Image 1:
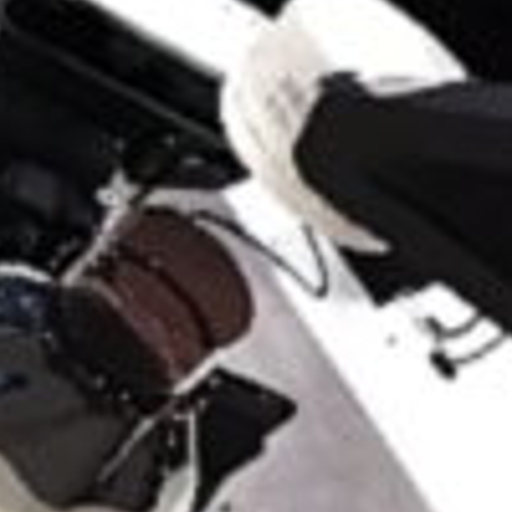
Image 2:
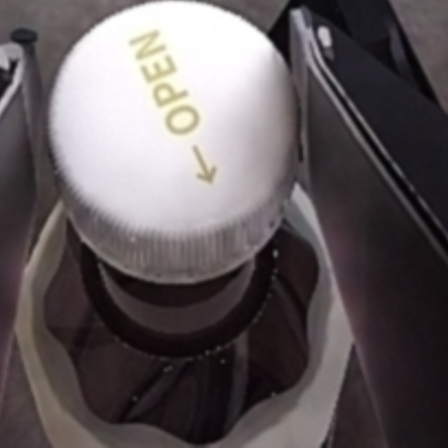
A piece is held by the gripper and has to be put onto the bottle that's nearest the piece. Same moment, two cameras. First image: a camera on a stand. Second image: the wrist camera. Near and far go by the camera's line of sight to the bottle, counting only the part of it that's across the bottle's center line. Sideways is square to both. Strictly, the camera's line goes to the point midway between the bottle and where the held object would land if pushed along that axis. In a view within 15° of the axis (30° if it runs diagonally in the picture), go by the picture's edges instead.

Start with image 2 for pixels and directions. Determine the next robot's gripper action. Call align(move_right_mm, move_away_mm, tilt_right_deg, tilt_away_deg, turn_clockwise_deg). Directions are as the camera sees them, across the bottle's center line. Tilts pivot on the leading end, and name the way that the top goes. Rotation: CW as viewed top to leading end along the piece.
align(-1.4, 2.0, -1, 0, 0)
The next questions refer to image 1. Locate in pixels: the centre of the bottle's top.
(185, 273)
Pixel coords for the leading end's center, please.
(317, 157)
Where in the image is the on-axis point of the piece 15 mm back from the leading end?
(404, 69)
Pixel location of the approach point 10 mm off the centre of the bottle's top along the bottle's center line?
(229, 229)
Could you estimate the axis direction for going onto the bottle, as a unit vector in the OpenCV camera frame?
[-0.49, 0.52, 0.70]
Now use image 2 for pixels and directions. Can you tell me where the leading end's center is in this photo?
(176, 160)
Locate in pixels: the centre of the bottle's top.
(173, 217)
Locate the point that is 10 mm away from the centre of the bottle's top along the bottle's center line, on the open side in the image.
(169, 191)
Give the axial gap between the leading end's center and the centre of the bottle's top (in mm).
25.0 mm
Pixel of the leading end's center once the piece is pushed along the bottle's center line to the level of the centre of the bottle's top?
(185, 230)
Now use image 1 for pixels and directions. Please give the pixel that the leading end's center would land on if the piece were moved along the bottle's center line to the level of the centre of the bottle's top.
(198, 273)
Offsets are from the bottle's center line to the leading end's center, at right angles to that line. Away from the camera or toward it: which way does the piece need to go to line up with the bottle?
toward
